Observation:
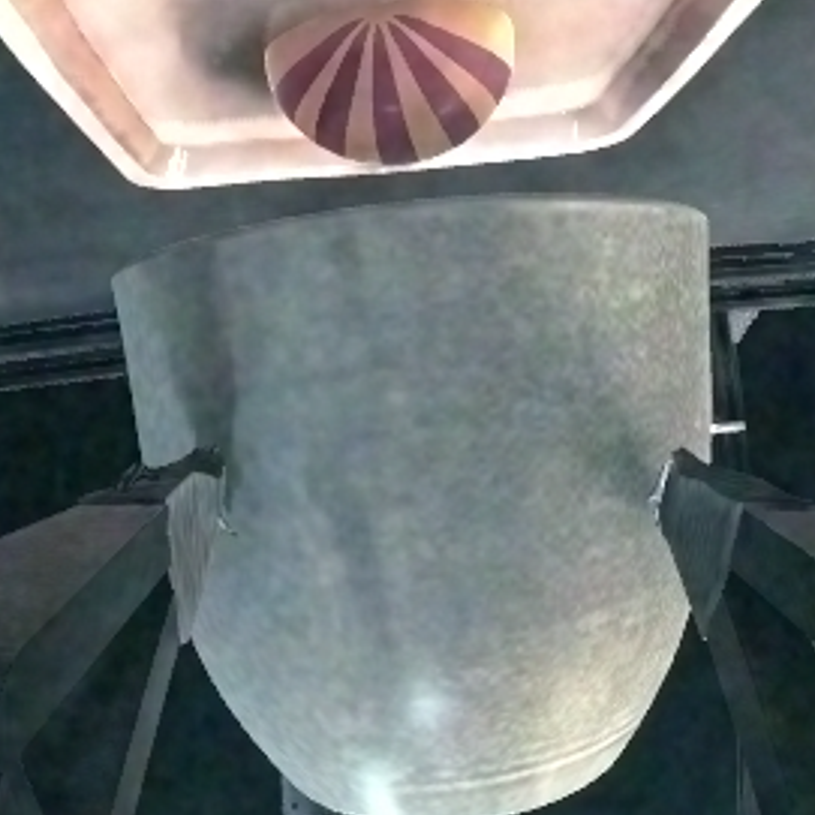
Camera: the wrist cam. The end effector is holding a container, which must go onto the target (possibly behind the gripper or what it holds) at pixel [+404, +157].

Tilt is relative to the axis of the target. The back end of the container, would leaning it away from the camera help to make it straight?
No
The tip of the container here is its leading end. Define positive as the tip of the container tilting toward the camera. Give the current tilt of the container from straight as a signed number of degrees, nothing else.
5
